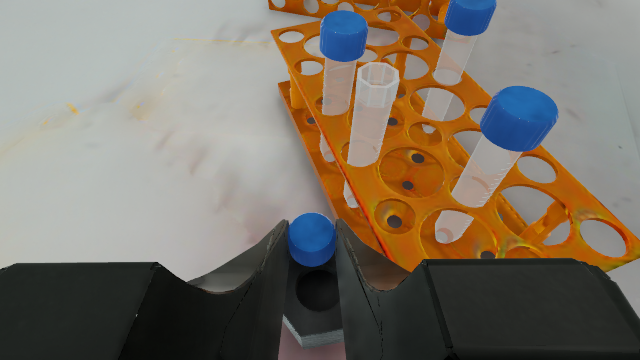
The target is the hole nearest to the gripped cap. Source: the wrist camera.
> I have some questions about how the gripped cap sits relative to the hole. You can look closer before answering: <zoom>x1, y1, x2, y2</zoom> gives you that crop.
<zoom>240, 160, 410, 330</zoom>
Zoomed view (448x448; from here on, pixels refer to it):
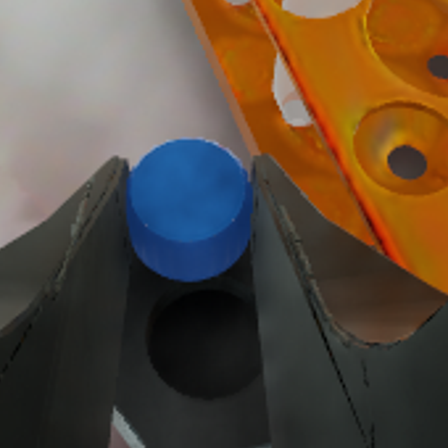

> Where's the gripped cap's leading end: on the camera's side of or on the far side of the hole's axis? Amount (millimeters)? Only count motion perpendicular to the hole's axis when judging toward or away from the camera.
Far side, 14.8 mm
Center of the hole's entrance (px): (208, 334)
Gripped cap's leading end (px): (190, 221)
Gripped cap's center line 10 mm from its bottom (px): (188, 195)
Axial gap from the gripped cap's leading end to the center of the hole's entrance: 14.6 mm
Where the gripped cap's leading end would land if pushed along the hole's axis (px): (192, 256)
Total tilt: 0°
